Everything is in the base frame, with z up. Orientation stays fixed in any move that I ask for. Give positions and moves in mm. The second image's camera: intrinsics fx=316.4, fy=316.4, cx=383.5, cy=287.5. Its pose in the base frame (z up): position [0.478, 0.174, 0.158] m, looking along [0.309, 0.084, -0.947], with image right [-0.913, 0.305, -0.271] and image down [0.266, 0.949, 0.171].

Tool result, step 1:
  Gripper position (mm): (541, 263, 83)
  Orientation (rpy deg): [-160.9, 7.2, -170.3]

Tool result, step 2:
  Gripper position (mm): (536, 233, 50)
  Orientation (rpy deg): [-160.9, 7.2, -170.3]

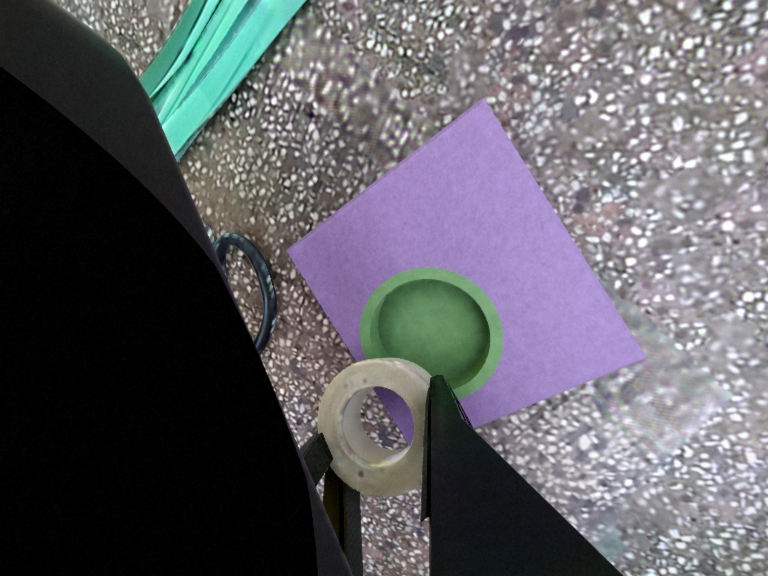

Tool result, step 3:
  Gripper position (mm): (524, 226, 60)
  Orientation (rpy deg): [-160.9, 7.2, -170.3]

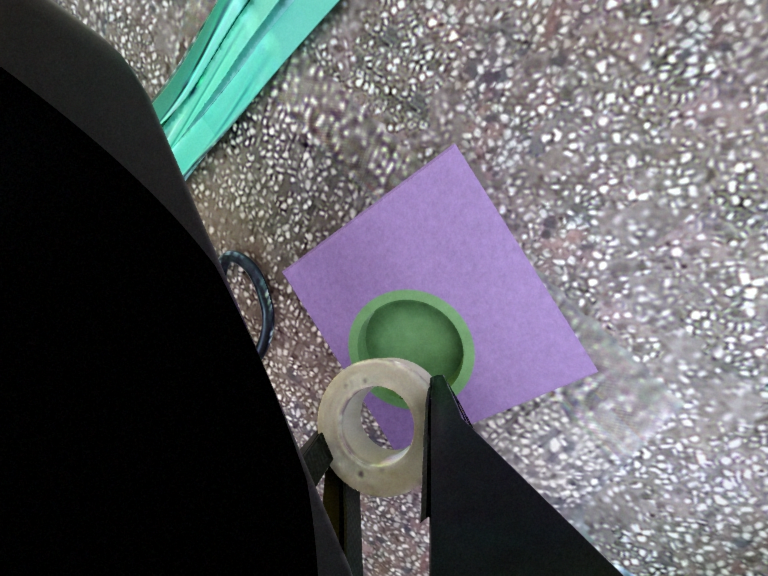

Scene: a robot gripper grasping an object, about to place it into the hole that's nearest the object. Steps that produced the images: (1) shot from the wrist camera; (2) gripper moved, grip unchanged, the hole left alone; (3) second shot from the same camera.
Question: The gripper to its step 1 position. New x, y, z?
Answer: (541, 263, 83)
